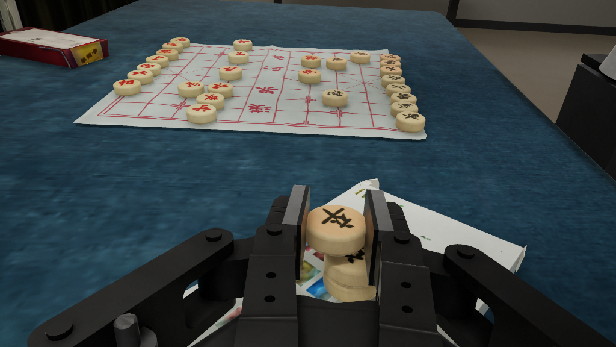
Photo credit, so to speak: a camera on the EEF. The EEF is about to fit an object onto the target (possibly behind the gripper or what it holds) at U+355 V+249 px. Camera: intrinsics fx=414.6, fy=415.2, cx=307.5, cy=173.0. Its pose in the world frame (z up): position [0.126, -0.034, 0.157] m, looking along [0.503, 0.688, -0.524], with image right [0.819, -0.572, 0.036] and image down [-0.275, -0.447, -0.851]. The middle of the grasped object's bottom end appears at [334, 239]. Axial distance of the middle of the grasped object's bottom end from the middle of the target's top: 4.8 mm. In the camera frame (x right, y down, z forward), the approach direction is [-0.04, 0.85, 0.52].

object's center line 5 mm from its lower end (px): [335, 229]
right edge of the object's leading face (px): [365, 242]
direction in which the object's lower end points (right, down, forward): [-0.03, 0.89, 0.45]
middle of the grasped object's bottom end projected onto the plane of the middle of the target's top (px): [334, 247]

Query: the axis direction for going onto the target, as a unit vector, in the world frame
[0.00, 0.00, -1.00]

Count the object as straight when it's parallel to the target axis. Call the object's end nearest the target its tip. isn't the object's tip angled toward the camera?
yes

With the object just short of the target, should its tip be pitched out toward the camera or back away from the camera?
Back away from the camera

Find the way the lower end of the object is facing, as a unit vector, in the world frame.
[-0.04, -0.08, -1.00]

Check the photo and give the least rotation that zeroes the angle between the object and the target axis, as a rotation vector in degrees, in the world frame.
[4, -2, 0]

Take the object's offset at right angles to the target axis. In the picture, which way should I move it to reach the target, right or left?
right

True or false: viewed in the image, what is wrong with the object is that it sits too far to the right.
False

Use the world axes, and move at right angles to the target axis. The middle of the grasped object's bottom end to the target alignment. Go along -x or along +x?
+x
